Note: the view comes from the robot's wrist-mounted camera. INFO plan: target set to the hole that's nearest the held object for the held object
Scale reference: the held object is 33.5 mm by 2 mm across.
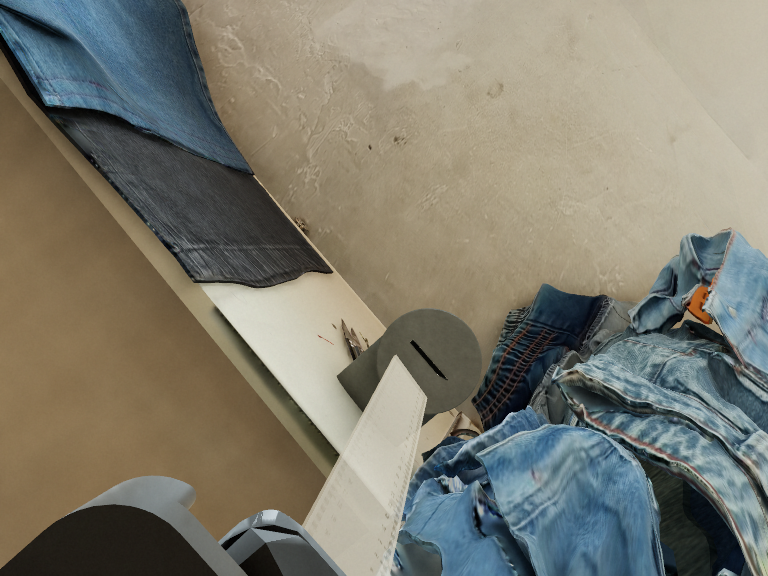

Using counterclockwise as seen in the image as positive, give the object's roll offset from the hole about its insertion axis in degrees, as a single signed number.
-5

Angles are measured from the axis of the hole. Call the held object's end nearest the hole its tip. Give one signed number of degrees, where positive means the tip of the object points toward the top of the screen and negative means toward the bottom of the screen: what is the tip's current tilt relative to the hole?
10

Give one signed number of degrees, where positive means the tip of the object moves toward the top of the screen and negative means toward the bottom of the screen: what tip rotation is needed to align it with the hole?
-10

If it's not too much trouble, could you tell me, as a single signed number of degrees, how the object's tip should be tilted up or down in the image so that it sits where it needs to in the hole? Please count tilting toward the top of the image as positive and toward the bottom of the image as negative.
-10°

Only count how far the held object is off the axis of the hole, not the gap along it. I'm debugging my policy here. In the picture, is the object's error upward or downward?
Downward

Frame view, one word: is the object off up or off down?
down

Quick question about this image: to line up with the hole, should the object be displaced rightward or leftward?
It should be displaced rightward.

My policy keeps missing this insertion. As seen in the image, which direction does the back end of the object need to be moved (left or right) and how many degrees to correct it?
Right, 4 degrees

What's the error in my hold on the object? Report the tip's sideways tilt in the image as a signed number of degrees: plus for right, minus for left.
4°

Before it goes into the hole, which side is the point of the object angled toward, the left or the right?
It's angled toward the right.
